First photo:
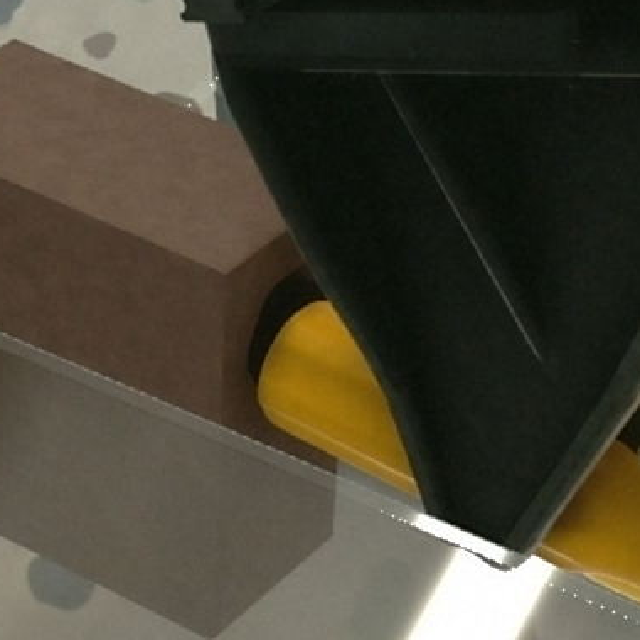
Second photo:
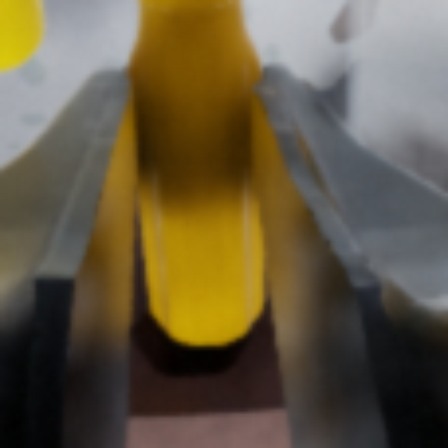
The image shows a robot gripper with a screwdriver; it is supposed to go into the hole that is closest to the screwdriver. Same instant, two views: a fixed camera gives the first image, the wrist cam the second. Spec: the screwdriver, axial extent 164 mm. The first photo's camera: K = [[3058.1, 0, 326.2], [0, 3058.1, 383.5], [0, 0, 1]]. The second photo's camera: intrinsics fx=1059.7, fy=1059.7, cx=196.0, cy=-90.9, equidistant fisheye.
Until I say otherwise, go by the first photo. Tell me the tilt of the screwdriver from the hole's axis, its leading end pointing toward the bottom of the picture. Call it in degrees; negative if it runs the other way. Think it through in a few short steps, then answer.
Leading end at (289, 357)
30 mm back along its center line: (477, 450)
If it were straight, that would be at (479, 440)
The difference has a component of 9.2 px toward the bottom of the picture
At about 7.75 px/mm, that's 9.2 / 7.75 = 1.2 mm
Its back end leans asin(1.2 / 30) = 2° that way, so its leading end points toward the top of the picture
Answer: -2
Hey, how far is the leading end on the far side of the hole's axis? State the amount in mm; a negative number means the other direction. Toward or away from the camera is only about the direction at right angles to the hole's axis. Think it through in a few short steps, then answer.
The first photo: leading end at (289, 357), hole at (288, 327)
The second photo: leading end at (207, 311), hole at (192, 332)
Let g be the gap along the axis, d the offset away from the first photo's camera, and s the offset downward in the first photo
s ≈ 3.5 mm
In the first photo it looks 1.7 mm out along the axis: 0.89 g + 0.46 d = 1.7
In the second photo it looks 2.6 mm across the axis (right is positive): -0.75 d + 0.66 s = 2.6
Solving: g = 2.1 mm, d = -0.4 mm
Answer: -0.4
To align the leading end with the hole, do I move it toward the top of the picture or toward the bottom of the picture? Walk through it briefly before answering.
Leading end at (289, 357), hole at (288, 327)
Gap along the axis ≈ 2.1 mm
Pushed straight in, it lands at (276, 351)
Its miss has a component of 26.5 px toward the bottom of the picture
Scale that way ≈ 7.48 px/mm
Offset = 26.5 / 7.48 = 3.5 mm
Answer: Up
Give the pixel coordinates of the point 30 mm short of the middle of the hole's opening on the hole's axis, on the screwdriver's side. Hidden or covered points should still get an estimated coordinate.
(477, 410)
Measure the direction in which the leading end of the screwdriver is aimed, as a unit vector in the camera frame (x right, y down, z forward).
[-0.82, -0.40, 0.41]
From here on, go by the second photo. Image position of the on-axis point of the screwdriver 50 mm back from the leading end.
(193, 50)
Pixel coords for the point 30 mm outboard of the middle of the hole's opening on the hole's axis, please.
(182, 198)
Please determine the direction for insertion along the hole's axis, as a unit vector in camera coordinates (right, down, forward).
[0.05, 0.88, 0.47]
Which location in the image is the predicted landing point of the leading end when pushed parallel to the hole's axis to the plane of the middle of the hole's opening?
(208, 319)
